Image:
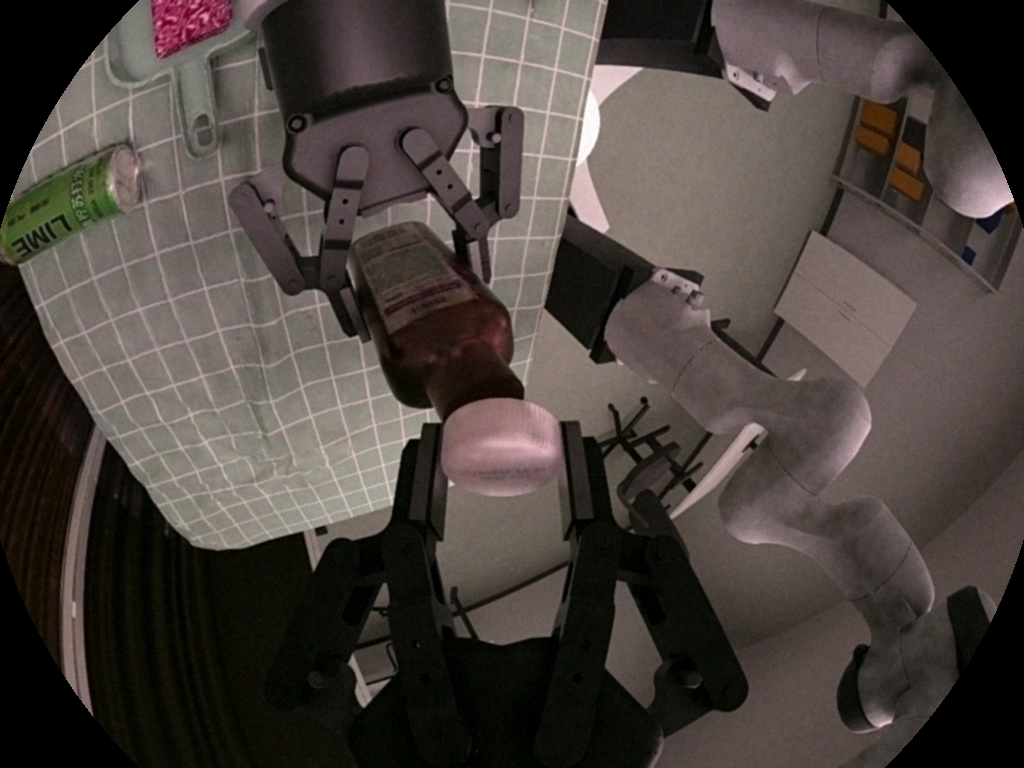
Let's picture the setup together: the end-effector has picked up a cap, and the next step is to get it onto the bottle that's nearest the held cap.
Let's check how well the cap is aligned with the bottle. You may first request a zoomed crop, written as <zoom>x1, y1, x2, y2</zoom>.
<zoom>400, 350, 610, 560</zoom>
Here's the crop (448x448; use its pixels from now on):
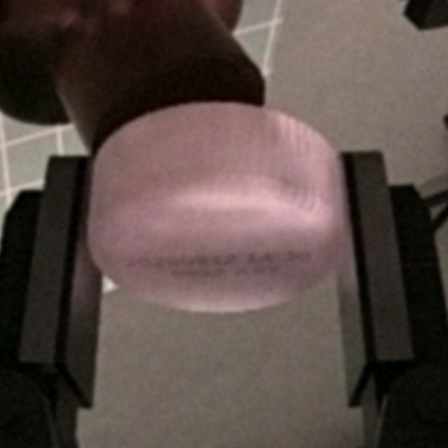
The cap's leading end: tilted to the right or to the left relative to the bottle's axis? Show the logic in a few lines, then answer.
Leading end at (216, 178)
10 mm back along its center line: (216, 230)
If it were straight, that would be at (244, 222)
The difference has a component of 27.6 px to the left
At about 6.18 px/mm, that's 27.6 / 6.18 = 4.5 mm
Its tail end leans asin(4.5 / 10) = 27° that way, so its leading end points to the right
Final answer: Right
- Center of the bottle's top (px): (181, 127)
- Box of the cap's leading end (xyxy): [94, 100, 339, 239]
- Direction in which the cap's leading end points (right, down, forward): [-0.02, -0.75, 0.66]
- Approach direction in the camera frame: [-0.47, -0.64, 0.61]
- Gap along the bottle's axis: 13.3 mm
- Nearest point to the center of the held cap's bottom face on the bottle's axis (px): (215, 180)
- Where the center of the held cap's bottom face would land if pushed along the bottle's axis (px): (182, 125)
